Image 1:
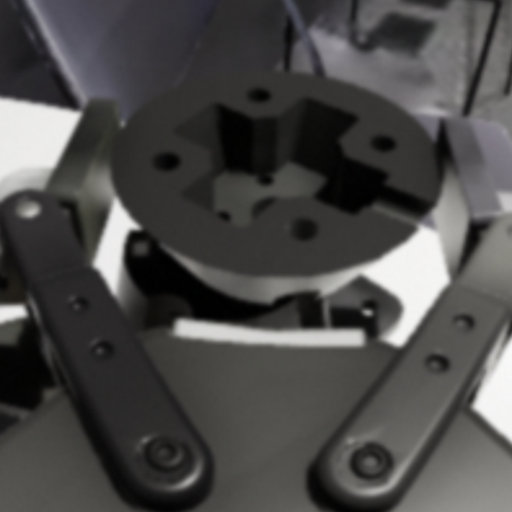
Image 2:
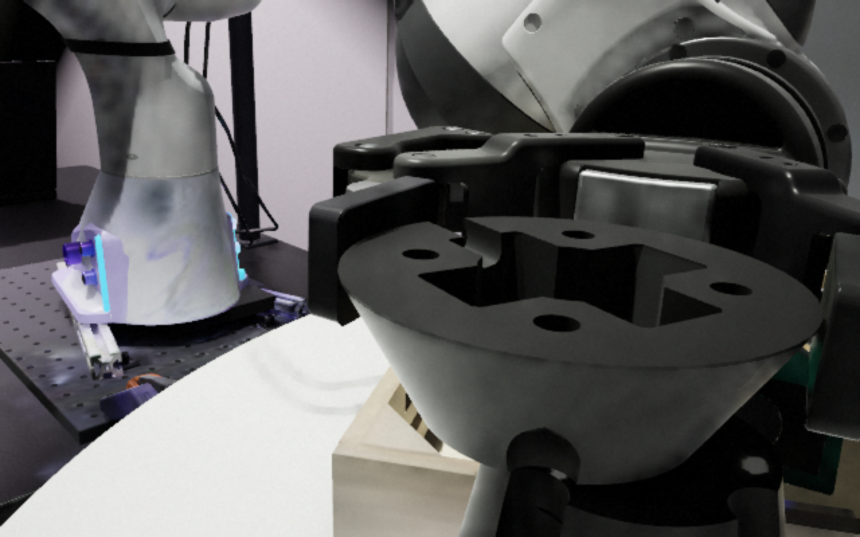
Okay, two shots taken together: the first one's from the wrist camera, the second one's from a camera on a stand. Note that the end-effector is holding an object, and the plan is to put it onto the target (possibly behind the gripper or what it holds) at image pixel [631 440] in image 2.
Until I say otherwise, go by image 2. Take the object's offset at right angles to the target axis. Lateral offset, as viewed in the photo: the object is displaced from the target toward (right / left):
Left
